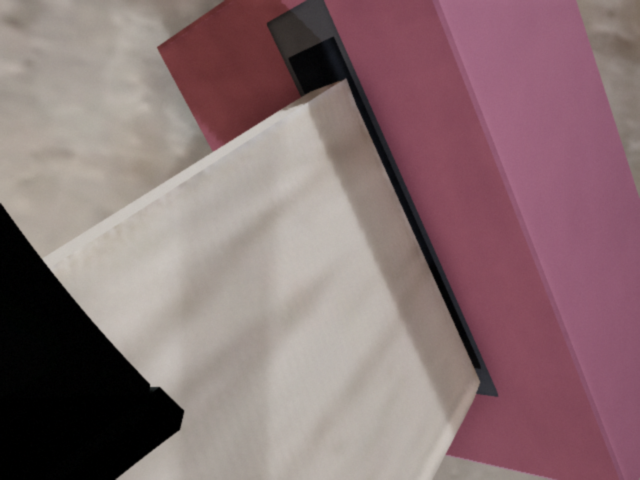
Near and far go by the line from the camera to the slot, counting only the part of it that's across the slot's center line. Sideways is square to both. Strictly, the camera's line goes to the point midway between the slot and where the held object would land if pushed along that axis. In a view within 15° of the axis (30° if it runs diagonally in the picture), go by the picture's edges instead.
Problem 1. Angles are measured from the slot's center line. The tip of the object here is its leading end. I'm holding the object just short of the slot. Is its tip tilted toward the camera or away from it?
Away from the camera.
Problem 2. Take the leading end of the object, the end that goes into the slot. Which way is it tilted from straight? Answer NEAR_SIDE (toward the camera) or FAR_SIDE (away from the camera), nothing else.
FAR_SIDE
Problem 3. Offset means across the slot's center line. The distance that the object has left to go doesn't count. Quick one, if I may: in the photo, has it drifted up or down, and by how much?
Down, 4 mm
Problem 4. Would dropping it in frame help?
No
